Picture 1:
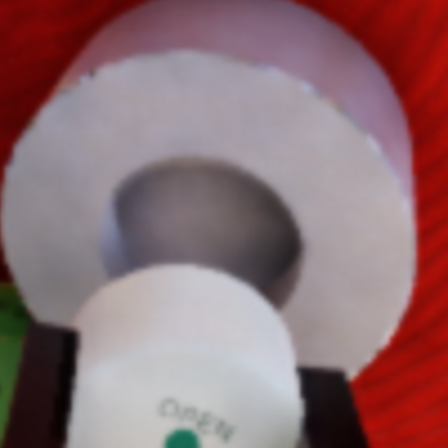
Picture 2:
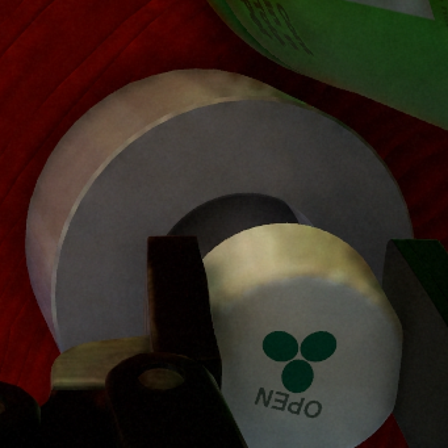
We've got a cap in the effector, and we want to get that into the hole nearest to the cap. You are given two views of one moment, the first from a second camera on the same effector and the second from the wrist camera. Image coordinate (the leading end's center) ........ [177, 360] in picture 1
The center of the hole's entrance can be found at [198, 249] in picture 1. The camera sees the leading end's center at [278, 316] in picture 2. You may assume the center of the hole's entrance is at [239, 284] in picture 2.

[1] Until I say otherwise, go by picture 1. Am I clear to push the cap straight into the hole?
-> Not yet. Tilt the cap's tail end 11° to the left and 5° further from the camera, pivoting on its leading end. Shift the cap 1.6 mm to the left and 2.6 mm nearer to the camera. Then slide it straight in.
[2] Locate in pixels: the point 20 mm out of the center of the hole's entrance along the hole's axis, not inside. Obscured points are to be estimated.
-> [173, 328]
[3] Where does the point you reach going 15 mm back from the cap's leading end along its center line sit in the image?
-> [179, 437]
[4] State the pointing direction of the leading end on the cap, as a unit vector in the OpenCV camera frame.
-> [0.02, -0.36, 0.93]
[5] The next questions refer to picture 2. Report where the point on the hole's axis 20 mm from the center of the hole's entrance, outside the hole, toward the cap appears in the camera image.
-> [281, 326]
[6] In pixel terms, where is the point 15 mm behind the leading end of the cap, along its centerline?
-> [295, 362]
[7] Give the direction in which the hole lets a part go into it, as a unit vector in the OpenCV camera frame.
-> [-0.20, -0.22, 0.95]
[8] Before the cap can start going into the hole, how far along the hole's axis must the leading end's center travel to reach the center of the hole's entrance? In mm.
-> 22.7 mm
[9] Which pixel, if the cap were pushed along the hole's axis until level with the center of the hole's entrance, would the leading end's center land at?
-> [231, 269]
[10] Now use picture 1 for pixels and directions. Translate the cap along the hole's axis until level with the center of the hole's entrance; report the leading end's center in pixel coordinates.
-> [204, 266]
